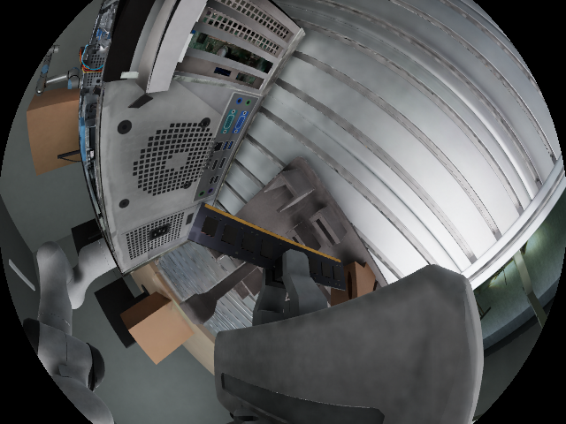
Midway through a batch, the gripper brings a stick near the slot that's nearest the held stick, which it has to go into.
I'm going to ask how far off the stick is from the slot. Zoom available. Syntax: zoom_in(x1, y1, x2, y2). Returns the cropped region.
zoom_in(220, 150, 400, 330)
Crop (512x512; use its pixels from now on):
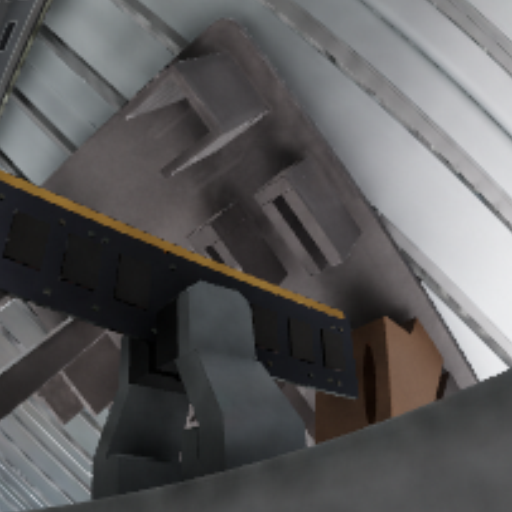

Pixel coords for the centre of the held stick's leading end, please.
[352, 355]

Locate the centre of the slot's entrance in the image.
[369, 381]

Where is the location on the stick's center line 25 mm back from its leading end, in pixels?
[295, 337]

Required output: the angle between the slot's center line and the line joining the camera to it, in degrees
41

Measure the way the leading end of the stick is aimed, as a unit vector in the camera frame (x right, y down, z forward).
[0.84, 0.39, 0.38]

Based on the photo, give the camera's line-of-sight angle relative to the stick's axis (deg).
44

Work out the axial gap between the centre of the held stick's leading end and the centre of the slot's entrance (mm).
15.4

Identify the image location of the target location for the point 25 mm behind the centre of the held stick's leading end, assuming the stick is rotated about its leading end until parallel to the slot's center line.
[302, 324]

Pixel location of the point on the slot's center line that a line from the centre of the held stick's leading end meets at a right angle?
[343, 366]

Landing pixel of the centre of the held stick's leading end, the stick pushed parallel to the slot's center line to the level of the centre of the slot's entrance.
[378, 371]

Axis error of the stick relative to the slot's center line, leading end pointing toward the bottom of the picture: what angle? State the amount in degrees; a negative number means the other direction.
-10

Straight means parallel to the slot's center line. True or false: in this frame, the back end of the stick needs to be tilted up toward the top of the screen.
True

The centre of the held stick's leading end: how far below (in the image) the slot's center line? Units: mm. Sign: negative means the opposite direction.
-4.4

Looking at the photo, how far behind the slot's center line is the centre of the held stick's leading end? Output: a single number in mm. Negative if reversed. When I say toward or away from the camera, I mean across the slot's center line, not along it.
-0.8
